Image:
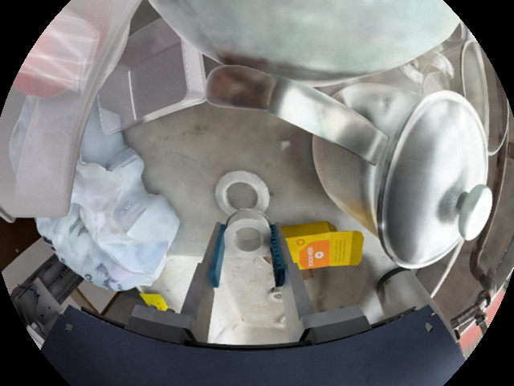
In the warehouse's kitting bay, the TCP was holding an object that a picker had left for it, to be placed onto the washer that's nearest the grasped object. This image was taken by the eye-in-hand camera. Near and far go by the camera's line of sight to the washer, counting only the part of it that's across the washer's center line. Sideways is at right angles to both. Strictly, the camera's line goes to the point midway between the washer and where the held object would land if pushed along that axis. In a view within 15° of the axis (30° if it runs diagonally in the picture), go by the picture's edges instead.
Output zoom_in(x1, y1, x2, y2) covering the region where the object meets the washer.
zoom_in(190, 150, 310, 270)
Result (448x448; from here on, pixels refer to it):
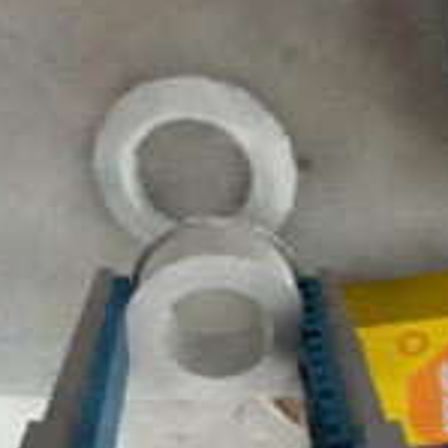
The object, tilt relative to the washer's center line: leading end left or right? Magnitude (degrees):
9° left
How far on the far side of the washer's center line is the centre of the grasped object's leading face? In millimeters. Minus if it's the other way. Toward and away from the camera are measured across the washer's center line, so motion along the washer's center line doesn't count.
7
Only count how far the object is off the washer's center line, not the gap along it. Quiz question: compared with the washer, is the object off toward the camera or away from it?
Away from it
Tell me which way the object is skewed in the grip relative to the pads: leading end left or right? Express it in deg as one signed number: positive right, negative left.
0
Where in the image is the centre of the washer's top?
(191, 173)
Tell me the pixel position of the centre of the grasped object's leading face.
(216, 292)
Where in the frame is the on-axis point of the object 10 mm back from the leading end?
(216, 319)
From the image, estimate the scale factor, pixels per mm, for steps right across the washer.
4.0
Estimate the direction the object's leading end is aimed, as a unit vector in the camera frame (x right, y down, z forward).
[-0.03, -0.38, 0.92]
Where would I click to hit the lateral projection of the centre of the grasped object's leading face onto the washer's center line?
(157, 238)
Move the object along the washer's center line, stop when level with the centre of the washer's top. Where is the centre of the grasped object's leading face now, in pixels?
(239, 219)
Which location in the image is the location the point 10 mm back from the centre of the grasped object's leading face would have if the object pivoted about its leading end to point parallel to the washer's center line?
(207, 319)
